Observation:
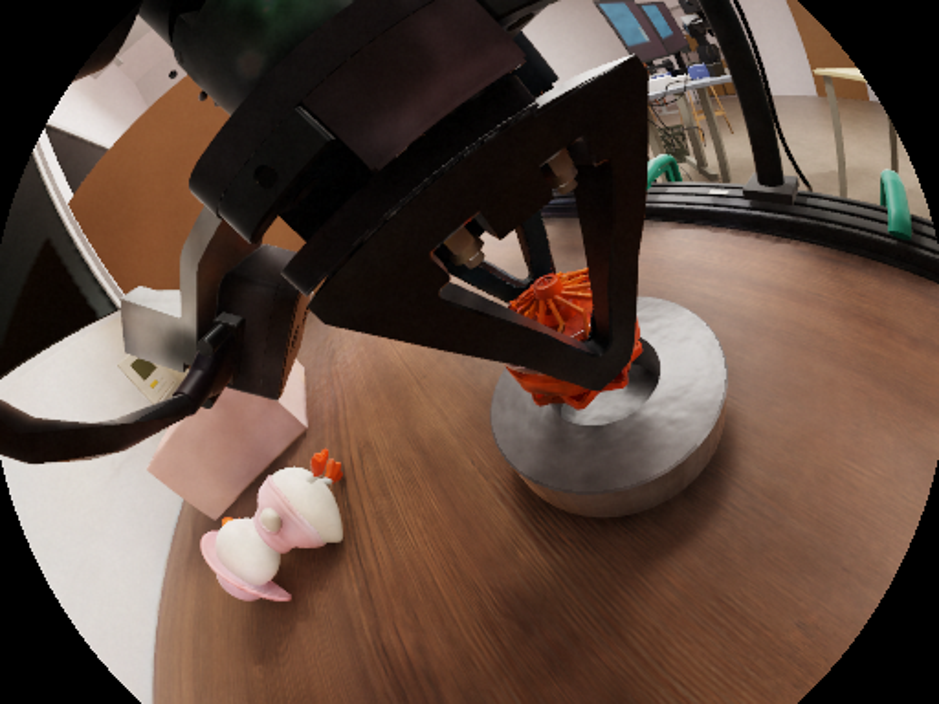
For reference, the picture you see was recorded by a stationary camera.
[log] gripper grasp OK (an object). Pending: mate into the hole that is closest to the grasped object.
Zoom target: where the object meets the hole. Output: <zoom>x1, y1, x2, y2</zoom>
<zoom>410, 230, 700, 520</zoom>
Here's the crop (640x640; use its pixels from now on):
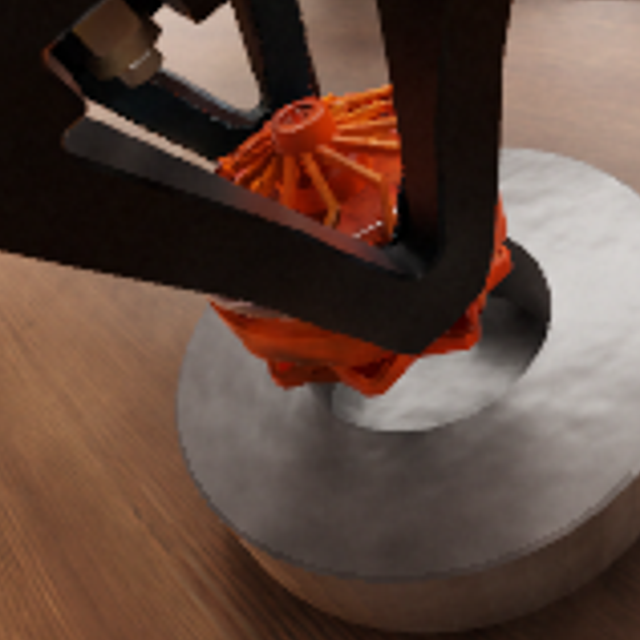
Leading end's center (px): [371, 285]
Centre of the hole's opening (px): [420, 317]
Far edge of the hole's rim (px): [386, 240]
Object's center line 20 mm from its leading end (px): [334, 198]
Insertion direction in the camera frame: [0.50, 0.69, 0.52]
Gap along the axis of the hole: 19.3 mm
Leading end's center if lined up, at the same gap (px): [393, 248]
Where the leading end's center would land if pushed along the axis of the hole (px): [400, 354]

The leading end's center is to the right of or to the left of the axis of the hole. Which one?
Left

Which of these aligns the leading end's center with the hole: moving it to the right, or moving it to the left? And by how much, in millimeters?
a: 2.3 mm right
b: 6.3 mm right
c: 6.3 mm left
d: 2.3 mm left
b

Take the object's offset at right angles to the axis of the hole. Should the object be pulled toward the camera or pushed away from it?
pushed

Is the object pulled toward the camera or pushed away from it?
pulled
